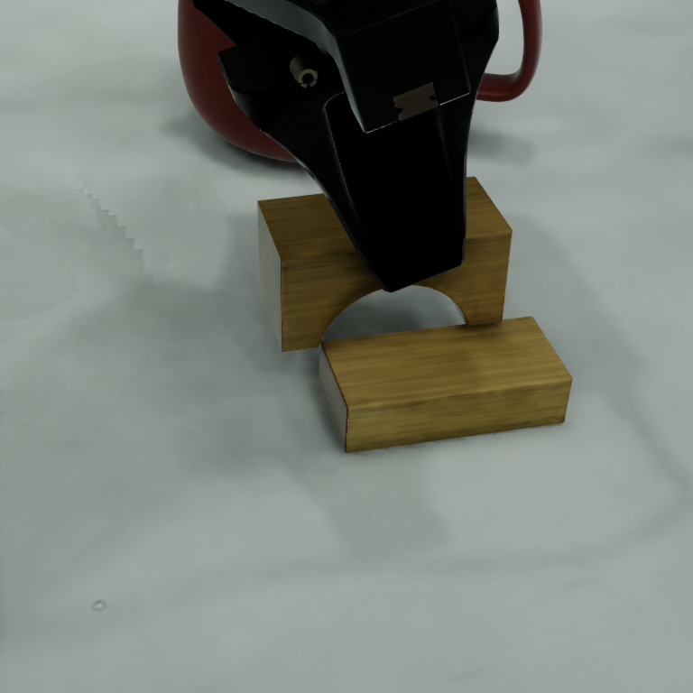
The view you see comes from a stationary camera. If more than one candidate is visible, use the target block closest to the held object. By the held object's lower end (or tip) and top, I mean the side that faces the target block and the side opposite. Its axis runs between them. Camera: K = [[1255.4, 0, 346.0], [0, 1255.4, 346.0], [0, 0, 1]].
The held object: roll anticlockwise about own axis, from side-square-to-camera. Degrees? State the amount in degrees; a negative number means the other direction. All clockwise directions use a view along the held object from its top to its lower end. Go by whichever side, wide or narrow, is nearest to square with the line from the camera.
17

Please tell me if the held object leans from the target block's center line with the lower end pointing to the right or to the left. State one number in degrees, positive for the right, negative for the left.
1

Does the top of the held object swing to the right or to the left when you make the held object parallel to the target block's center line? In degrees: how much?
Right, 1 degree

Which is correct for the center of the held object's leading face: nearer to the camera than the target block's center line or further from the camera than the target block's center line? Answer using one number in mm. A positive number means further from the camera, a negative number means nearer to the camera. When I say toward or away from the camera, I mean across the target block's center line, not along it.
19.2

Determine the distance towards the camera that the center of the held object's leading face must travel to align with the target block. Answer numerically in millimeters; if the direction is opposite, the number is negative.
19.2

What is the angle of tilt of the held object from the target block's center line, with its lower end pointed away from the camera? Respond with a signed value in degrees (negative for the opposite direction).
0
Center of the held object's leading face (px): (379, 305)
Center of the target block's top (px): (445, 358)
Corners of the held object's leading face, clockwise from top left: (259, 289), (466, 263), (502, 322), (282, 353)
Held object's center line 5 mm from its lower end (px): (379, 290)
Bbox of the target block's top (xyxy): [318, 313, 575, 408]
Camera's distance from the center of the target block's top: 31.5 cm
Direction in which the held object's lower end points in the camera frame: [-0.02, 0.80, 0.60]
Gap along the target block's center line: 0.9 mm
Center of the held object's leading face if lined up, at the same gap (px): (445, 356)
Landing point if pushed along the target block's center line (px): (378, 308)
